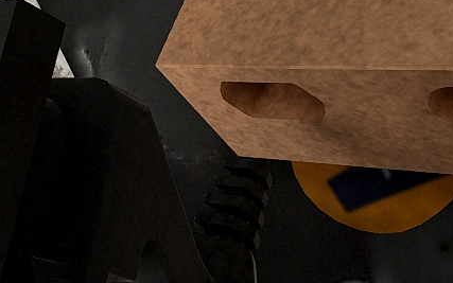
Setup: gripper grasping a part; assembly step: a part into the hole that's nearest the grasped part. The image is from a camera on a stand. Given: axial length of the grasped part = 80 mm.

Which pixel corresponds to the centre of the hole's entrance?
(271, 101)

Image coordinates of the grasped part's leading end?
(249, 168)

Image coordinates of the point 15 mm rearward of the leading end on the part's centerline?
(226, 232)

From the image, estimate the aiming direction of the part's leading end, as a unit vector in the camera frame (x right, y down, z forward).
[0.35, -0.80, 0.49]

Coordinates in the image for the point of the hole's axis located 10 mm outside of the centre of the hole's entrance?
(257, 140)

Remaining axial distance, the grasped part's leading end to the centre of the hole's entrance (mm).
15.8 mm

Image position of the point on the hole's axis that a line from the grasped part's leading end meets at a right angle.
(248, 163)

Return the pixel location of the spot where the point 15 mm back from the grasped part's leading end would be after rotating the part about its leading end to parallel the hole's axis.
(226, 232)

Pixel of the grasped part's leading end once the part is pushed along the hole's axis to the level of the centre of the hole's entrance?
(271, 106)

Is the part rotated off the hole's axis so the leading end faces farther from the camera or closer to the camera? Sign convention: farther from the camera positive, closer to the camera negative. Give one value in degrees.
1

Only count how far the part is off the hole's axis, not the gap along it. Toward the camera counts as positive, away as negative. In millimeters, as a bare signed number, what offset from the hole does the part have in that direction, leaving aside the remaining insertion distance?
-2.6

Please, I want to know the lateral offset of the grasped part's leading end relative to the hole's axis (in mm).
2.6

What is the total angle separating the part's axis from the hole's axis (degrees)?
1
